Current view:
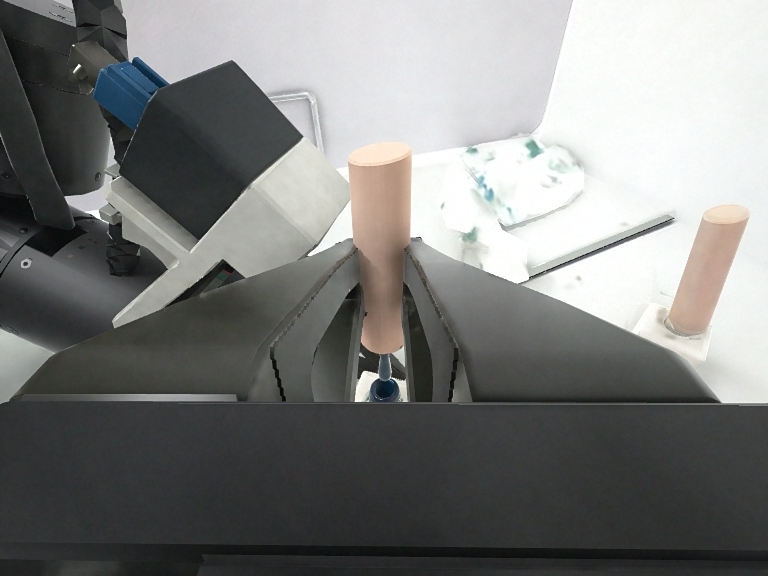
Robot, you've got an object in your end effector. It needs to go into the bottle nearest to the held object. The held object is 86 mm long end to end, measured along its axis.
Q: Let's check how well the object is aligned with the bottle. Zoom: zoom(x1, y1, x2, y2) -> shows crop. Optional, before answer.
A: zoom(320, 310, 440, 430)
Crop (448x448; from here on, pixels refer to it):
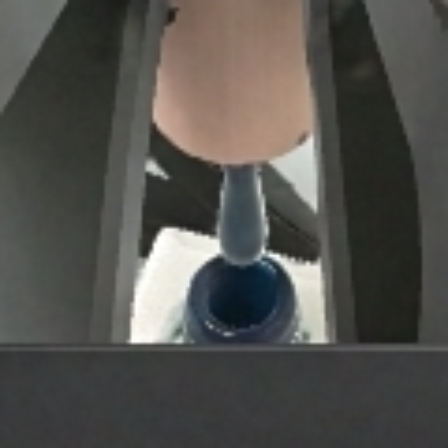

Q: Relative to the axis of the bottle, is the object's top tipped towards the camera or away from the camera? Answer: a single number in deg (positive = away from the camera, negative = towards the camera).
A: -1.5

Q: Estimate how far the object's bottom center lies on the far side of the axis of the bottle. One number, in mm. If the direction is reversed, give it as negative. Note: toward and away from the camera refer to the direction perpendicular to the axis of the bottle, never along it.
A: -1.7

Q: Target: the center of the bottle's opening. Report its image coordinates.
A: (241, 292)

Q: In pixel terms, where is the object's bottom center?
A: (242, 252)

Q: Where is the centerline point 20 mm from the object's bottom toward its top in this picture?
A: (239, 127)

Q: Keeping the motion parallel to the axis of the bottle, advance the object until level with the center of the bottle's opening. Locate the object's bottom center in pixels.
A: (243, 306)

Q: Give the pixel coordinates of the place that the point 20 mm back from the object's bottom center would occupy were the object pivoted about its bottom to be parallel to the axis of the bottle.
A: (240, 122)
